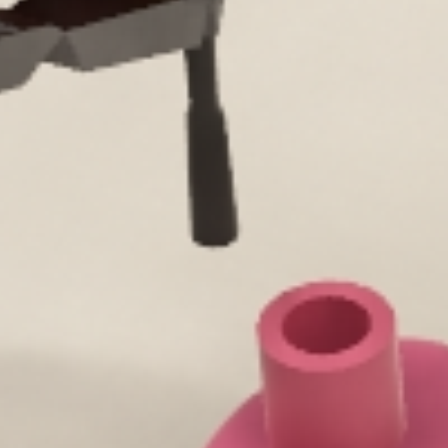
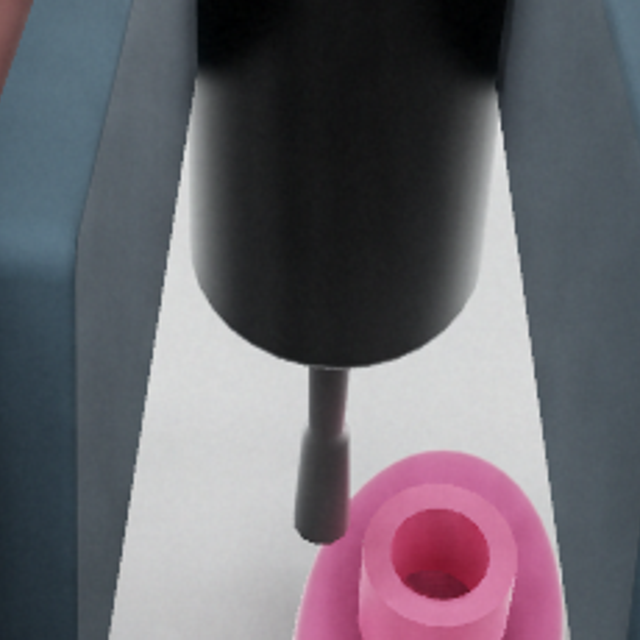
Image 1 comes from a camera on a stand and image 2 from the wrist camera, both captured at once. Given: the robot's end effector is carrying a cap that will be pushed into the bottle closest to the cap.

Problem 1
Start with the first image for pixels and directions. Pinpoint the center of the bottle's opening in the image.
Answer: [326, 325]
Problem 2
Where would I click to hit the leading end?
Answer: [215, 232]
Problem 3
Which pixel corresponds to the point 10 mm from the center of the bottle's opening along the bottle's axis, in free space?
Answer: [316, 228]
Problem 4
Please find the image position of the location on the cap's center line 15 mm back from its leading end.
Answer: [202, 83]
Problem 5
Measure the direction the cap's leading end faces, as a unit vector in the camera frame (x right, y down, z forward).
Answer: [0.08, 0.79, 0.61]
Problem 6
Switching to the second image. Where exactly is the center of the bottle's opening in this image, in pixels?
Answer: [439, 553]
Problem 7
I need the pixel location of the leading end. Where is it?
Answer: [321, 519]
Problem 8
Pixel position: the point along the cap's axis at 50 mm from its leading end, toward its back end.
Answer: [345, 64]
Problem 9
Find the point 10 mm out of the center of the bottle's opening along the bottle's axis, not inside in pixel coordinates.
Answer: [448, 489]
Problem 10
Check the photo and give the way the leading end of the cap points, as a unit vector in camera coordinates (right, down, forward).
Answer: [0.01, 0.64, 0.77]
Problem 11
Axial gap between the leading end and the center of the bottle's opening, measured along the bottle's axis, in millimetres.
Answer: 7.7 mm
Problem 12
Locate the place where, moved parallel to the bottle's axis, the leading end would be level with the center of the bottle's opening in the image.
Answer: [319, 567]
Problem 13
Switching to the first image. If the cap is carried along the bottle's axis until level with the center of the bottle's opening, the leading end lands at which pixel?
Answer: [222, 306]
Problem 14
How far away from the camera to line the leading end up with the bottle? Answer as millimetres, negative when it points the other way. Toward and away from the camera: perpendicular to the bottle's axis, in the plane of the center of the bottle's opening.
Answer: -3.6
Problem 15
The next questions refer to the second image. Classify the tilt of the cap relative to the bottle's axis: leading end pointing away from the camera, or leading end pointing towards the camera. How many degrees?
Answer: towards, 1°
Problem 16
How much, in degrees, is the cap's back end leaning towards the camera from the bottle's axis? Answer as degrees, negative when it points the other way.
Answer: -1
